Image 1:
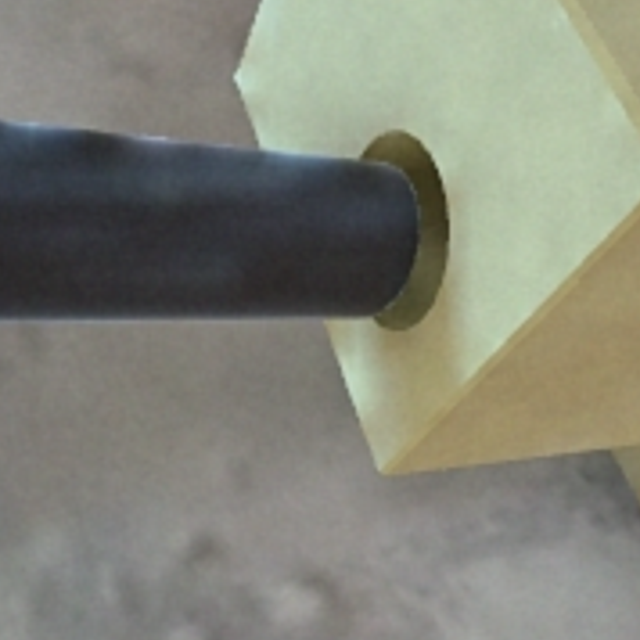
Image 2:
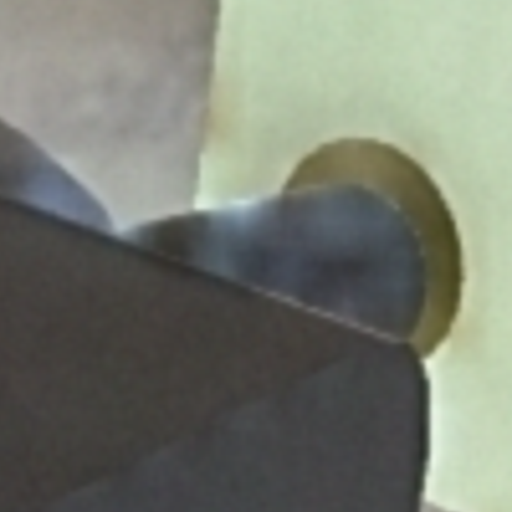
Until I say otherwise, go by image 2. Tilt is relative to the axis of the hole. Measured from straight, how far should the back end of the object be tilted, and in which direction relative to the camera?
9°, away from the camera
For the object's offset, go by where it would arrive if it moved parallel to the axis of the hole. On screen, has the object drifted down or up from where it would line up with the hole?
Down
